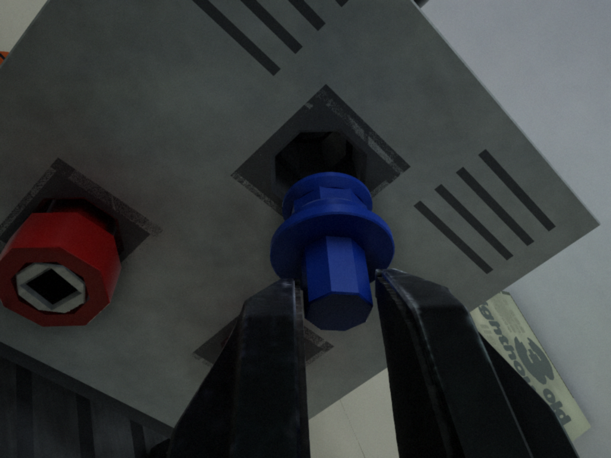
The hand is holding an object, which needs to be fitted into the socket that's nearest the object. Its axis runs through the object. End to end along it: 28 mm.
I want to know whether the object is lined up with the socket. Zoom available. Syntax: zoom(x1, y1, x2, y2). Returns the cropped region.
zoom(160, 60, 450, 350)
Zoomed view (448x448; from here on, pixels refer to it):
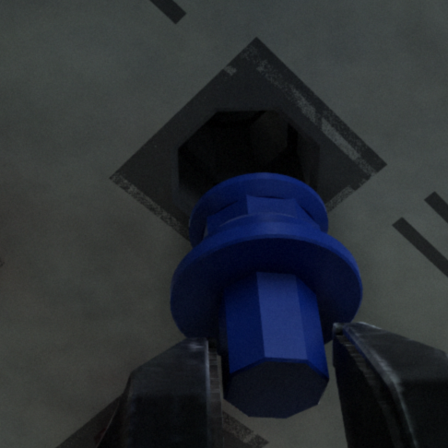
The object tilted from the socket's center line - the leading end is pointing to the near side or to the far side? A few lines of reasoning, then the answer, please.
If it were straight, the object would be seen about 33° from end-on
It's seen about 44° from end-on
Its back end leans 44 - 33 = 11° to the far side, so its leading end points to the near side
Answer: Near side
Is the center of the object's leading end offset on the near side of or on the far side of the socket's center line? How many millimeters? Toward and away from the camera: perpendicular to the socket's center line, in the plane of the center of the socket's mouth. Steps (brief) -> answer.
Leading end at [256, 214], socket at [244, 173]
Gap along the axis ≈ 10.7 mm
Pushed straight in, it lands at [249, 174]
Its miss has a component of 2.0 px to the far side
Scale that way ≈ 6.17 px/mm
Offset = 2.0 / 6.17 = 0.3 mm
Answer: 0.3 mm to the far side
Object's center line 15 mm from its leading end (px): [266, 301]
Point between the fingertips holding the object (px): [264, 350]
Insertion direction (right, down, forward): [-0.06, -0.58, 0.81]
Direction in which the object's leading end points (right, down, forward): [-0.05, -0.72, 0.69]
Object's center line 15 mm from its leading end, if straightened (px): [268, 283]
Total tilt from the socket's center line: 11°
